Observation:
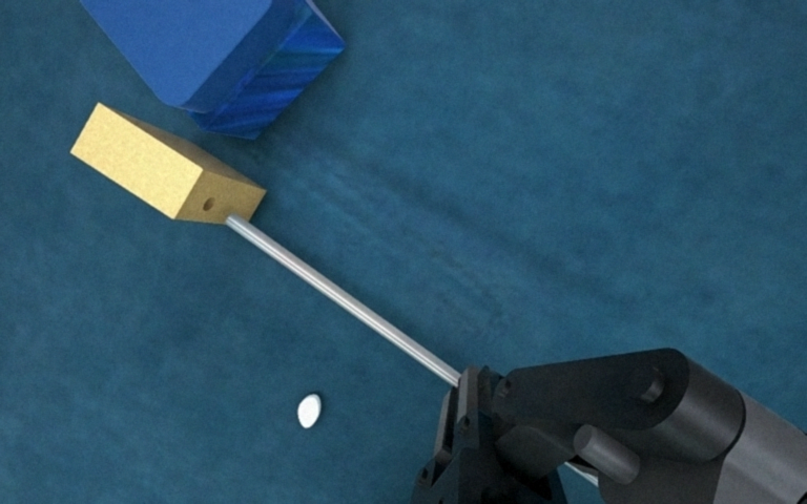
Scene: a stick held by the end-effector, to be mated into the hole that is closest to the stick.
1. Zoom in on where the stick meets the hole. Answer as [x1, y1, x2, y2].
[190, 170, 310, 290]
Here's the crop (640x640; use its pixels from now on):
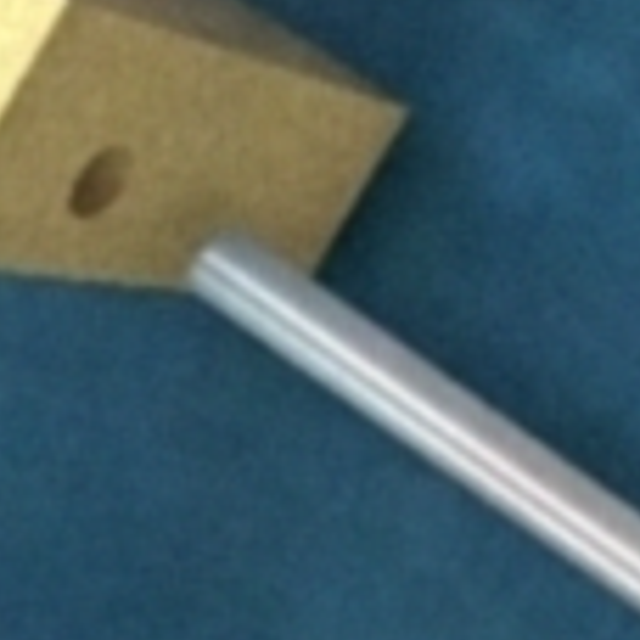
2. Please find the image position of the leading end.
(211, 255)
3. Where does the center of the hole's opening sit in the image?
(102, 181)
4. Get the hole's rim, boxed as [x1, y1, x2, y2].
[69, 144, 134, 218]
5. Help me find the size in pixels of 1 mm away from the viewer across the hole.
6.9
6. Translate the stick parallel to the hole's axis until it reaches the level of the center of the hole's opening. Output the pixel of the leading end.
(106, 188)
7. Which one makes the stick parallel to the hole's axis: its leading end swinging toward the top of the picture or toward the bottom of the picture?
down
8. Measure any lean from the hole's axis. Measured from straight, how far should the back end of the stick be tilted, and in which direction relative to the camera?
3°, away from the camera
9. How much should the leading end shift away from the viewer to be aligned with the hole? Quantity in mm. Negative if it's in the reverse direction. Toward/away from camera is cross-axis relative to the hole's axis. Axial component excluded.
-1.1
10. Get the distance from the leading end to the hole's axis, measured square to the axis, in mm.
1.1 mm
